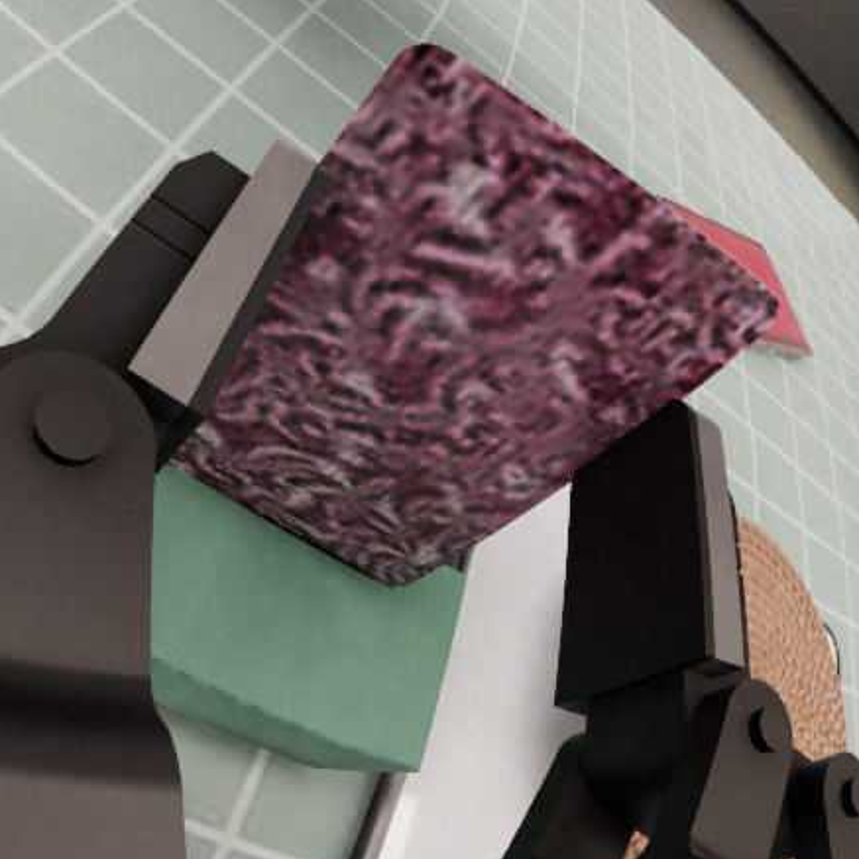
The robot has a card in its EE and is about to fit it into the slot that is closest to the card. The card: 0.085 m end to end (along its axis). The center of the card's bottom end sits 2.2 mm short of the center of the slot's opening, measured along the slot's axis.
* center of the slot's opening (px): [248, 500]
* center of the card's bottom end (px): [266, 519]
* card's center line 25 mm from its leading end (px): [340, 456]
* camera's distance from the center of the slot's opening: 13.6 cm
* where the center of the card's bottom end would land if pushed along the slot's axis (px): [260, 522]
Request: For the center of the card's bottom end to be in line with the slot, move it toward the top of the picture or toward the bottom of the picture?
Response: up
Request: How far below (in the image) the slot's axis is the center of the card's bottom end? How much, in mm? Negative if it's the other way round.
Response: 4
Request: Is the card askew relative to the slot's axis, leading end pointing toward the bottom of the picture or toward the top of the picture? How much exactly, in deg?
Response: down, 8°
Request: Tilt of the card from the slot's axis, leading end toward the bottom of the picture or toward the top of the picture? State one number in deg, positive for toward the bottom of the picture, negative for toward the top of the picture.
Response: 8
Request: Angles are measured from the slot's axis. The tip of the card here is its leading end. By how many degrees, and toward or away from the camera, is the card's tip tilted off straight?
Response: 4 degrees, toward the camera.
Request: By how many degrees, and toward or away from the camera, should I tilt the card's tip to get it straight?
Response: 4 degrees, away from the camera.
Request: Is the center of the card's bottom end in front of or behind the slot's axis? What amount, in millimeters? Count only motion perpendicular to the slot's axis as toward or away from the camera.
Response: 0 mm
